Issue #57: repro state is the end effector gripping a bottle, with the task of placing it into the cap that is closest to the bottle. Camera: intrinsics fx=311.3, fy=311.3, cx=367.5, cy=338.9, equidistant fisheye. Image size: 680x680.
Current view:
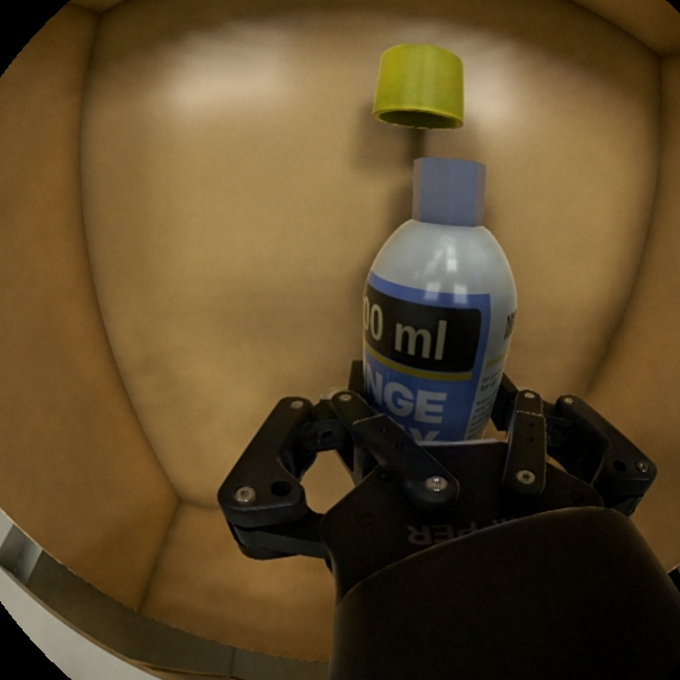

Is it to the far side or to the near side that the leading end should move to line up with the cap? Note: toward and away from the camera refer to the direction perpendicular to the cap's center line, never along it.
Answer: Near side

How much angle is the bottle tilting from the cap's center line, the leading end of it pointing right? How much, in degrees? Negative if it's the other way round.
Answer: -4

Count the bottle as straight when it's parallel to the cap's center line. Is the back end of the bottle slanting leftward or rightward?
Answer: It slants rightward.
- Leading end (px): (450, 162)
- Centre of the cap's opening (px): (417, 120)
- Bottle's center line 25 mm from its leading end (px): (446, 223)
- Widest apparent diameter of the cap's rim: 80 px
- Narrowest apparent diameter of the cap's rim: 16 px
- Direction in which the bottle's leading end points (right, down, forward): [0.01, -0.89, -0.46]
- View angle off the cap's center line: 78°
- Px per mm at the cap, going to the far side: 0.6
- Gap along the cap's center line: 15 mm
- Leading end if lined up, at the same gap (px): (414, 156)
